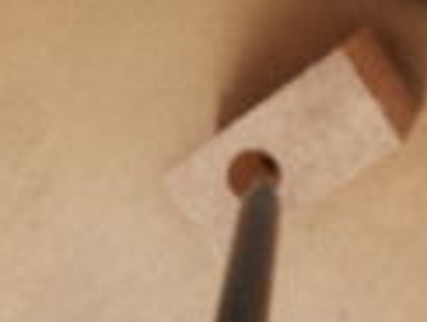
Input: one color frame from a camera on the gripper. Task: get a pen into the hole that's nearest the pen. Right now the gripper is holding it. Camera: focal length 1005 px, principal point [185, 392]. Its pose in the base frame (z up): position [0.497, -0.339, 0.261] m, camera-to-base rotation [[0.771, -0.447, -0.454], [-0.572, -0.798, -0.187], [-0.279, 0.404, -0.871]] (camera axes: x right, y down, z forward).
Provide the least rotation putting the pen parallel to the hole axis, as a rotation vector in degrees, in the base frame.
[-11, -3, 0]
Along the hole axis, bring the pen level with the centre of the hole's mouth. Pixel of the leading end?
[273, 171]
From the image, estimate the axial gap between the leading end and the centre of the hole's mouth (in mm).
9
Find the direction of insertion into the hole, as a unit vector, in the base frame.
[0.00, 0.00, -1.00]
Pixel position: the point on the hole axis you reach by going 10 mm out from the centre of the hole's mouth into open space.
[242, 186]
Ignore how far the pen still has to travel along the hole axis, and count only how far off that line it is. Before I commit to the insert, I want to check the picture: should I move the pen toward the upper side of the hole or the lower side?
Move it toward the lower side in the picture.
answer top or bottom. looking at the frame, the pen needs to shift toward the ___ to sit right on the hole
bottom
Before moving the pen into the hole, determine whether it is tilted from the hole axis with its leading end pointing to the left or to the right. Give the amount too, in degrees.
9° left
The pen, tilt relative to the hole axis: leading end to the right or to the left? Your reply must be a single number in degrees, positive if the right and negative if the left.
-9
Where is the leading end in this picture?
[265, 180]
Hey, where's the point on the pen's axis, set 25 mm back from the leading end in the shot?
[257, 226]
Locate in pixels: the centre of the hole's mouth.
[253, 176]
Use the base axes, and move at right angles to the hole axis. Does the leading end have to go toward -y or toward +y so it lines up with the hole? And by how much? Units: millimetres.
2 mm +y
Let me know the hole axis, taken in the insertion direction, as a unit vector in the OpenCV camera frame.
[0.28, -0.40, 0.87]
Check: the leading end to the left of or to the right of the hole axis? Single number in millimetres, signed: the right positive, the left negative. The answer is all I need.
5
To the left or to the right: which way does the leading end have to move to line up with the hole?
Left
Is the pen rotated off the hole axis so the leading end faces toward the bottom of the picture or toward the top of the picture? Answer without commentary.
Up
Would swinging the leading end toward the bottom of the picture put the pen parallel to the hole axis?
Yes
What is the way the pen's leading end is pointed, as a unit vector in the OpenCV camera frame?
[0.13, -0.53, 0.84]
